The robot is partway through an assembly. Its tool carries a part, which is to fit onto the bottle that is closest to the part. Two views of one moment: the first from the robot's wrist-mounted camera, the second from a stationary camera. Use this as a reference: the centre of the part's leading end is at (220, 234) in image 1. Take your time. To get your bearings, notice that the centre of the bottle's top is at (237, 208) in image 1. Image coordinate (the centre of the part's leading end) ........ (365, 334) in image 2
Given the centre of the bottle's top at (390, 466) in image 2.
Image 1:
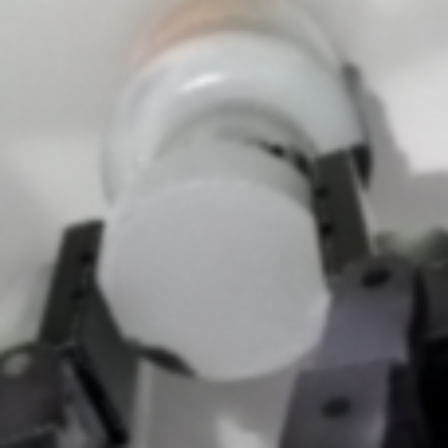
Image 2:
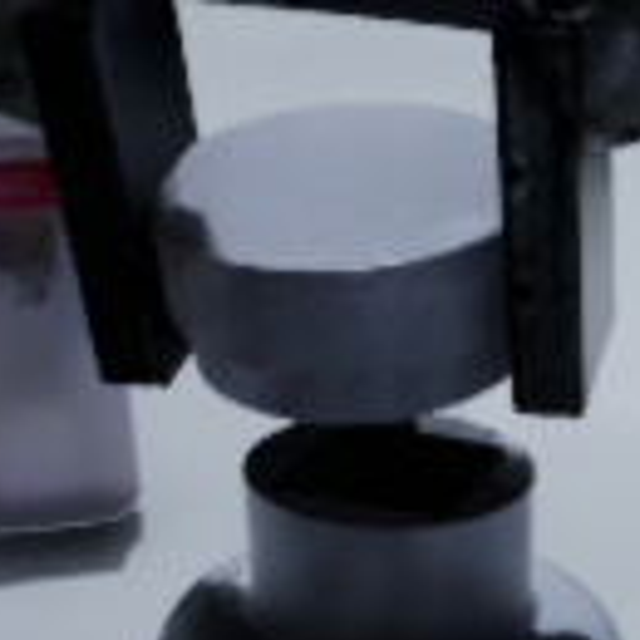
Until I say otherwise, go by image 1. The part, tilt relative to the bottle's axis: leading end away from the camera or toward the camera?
toward
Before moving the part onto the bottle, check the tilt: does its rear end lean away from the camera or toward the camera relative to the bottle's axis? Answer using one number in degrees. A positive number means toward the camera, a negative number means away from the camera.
-9
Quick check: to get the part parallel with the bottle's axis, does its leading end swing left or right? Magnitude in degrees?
0°
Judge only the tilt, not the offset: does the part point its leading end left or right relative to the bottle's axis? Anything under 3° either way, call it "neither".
neither
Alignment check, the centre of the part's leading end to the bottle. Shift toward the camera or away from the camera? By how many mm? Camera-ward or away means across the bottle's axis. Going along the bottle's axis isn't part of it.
0 mm
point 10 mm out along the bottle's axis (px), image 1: (237, 228)
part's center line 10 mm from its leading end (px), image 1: (220, 265)
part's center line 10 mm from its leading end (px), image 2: (354, 242)
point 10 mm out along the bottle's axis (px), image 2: (388, 376)
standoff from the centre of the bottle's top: 14 mm
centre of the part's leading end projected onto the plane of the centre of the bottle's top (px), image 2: (368, 458)
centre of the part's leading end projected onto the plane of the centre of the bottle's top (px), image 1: (220, 206)
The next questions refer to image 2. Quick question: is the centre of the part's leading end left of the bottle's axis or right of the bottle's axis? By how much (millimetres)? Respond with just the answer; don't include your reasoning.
2 mm left
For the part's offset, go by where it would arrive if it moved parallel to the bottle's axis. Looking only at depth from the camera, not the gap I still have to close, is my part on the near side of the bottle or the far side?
It's on the far side.
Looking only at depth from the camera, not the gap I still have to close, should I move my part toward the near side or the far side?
Toward the near side.
